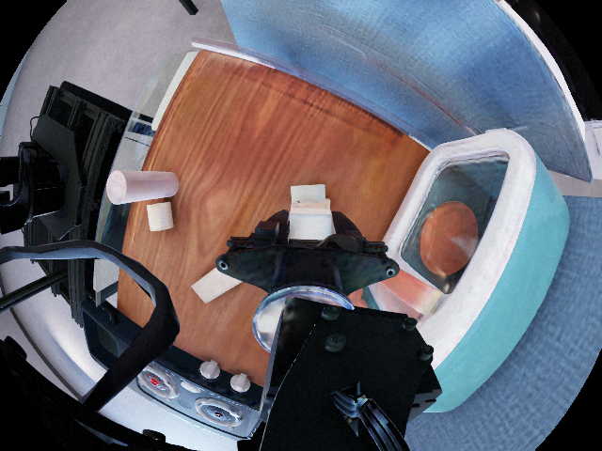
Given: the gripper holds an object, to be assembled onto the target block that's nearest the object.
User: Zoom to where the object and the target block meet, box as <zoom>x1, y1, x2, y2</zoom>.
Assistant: <zoom>270, 170, 370, 270</zoom>
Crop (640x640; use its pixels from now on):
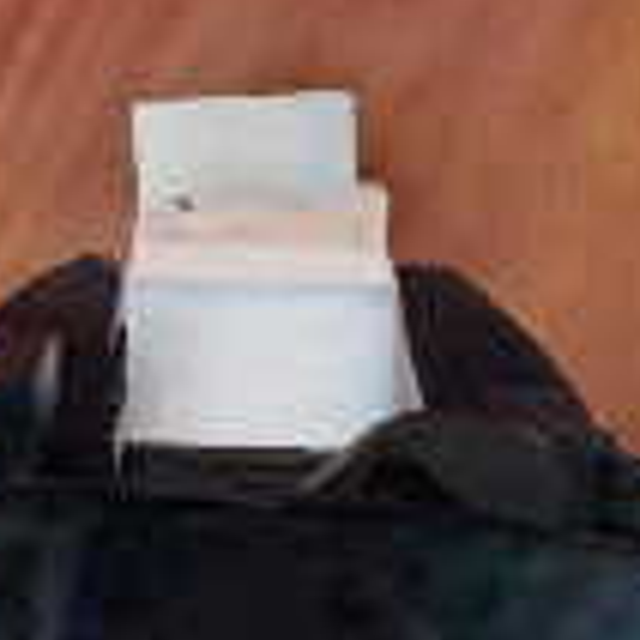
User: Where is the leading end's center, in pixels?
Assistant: [257, 360]
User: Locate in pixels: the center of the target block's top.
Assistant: [255, 324]
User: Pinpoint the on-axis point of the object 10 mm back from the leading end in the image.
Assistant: [257, 388]
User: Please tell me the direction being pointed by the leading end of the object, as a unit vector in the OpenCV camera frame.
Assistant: [0.04, -0.33, 0.94]
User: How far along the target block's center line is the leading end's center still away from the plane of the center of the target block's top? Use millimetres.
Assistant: Can't tell exactly from nearly end-on: probably 2 to 21 mm. A look from the side would settle it.
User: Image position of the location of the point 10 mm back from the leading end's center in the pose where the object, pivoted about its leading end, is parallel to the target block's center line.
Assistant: [257, 376]
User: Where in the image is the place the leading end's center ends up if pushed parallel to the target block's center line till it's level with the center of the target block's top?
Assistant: [257, 345]
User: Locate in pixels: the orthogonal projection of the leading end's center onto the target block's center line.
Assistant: [255, 339]
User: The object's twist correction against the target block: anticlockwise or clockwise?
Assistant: The twist correction is anticlockwise.
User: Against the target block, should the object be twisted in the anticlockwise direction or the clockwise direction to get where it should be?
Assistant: anticlockwise
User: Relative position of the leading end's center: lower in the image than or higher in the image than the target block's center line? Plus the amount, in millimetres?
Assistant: 3 mm lower
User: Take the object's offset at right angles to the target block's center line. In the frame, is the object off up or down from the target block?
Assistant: down
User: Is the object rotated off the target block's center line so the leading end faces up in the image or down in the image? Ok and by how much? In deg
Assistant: 9° up
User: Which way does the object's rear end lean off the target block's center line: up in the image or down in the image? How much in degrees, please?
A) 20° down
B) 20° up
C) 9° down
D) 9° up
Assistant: C
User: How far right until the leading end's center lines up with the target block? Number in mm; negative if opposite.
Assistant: 0
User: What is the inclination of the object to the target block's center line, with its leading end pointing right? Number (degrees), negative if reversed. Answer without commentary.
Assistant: 0
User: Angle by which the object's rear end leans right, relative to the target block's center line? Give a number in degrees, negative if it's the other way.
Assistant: 0
